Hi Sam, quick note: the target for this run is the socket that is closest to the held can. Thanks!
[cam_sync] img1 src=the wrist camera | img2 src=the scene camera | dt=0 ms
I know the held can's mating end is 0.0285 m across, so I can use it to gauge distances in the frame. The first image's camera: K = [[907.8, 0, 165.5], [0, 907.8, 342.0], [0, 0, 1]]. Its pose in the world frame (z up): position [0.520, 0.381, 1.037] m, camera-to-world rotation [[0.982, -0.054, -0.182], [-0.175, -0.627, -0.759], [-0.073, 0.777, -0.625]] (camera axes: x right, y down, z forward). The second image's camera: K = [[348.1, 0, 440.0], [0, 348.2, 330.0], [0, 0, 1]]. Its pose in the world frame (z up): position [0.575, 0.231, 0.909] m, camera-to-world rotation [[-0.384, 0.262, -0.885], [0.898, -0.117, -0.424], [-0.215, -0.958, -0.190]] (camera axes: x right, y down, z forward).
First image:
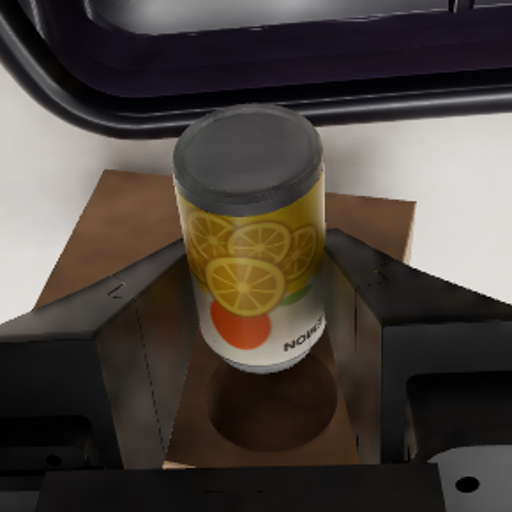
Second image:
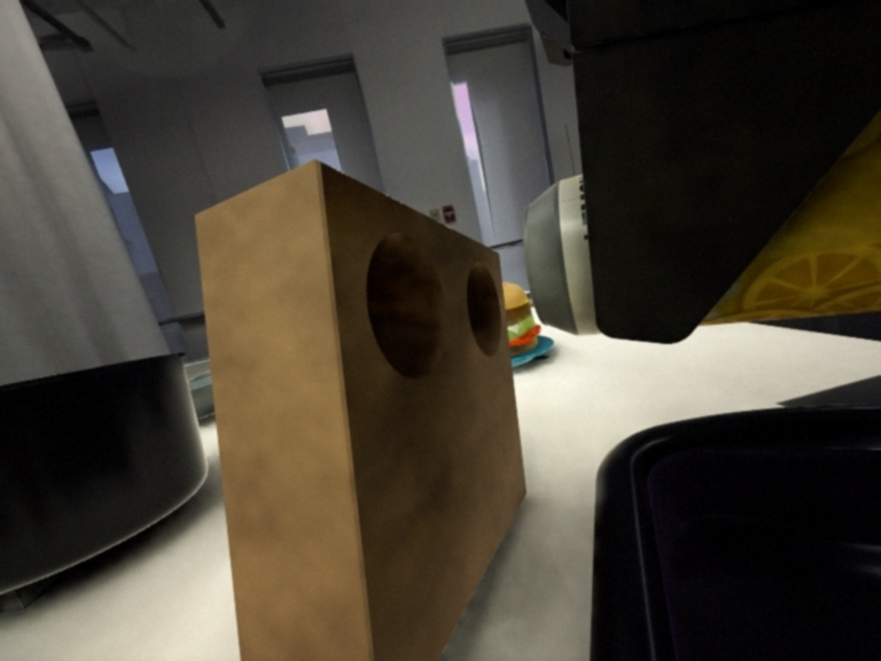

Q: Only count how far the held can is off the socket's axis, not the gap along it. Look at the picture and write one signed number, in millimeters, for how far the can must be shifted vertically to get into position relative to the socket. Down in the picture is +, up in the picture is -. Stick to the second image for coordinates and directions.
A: +3.8 mm
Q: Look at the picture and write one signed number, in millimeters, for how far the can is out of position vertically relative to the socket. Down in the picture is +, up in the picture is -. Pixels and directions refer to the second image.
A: -3.8 mm
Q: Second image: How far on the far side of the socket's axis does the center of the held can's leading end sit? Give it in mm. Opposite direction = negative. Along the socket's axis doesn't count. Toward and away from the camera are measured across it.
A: -0.3
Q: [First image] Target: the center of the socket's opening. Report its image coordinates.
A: [270, 395]
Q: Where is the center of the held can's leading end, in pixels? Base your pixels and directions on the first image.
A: [264, 333]
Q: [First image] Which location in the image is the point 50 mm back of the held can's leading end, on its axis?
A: [246, 160]
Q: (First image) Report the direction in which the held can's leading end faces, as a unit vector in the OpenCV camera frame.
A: [0.15, 0.63, 0.76]
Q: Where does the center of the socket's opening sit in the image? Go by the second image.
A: [413, 306]
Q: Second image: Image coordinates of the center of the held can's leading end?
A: [537, 266]
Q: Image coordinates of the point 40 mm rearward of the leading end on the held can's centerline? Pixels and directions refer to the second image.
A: [820, 214]
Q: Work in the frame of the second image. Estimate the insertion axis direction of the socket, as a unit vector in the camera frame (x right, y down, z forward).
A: [-0.88, 0.11, 0.46]
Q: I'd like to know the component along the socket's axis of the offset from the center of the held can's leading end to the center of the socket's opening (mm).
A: 29.6 mm
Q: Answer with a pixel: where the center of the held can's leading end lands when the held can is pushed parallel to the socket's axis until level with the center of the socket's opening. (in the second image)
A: [410, 290]
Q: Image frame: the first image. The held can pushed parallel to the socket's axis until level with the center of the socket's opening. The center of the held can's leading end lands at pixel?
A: [270, 408]
